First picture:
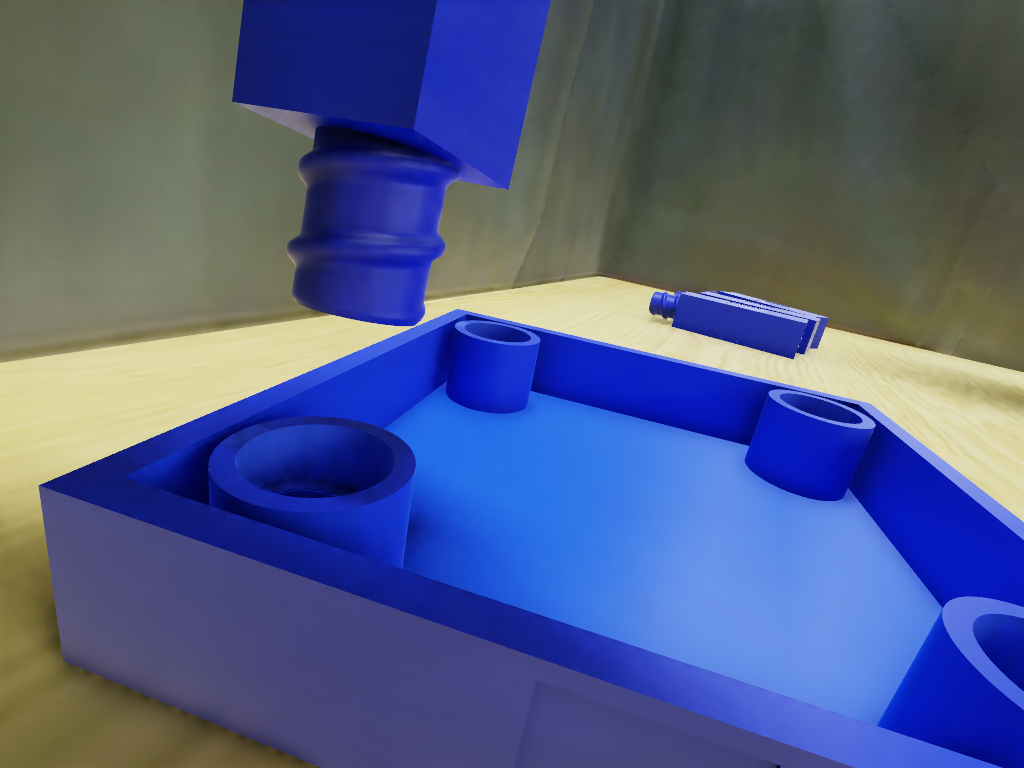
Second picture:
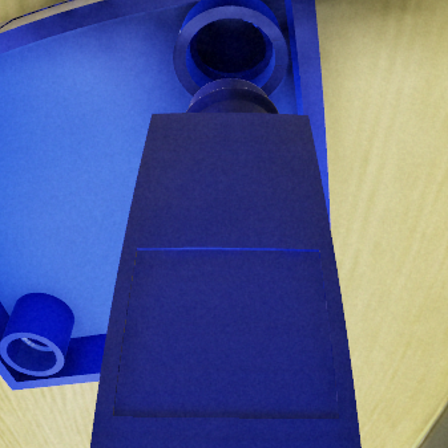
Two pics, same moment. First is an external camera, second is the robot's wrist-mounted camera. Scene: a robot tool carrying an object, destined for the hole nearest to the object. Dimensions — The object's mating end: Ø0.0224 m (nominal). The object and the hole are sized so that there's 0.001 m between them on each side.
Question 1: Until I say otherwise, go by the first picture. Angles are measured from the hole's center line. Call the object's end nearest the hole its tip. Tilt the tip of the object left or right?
Right
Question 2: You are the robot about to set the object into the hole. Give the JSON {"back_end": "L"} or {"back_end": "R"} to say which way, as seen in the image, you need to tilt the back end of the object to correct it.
{"back_end": "L"}
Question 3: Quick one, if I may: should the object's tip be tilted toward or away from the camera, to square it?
Away
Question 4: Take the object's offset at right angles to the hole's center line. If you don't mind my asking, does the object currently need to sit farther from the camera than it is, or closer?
closer
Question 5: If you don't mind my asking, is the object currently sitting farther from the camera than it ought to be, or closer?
farther
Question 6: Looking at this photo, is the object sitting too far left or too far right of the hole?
It's sitting too far right.
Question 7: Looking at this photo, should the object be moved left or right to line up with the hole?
It should be moved left.
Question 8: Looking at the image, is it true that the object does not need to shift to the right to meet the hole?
Yes
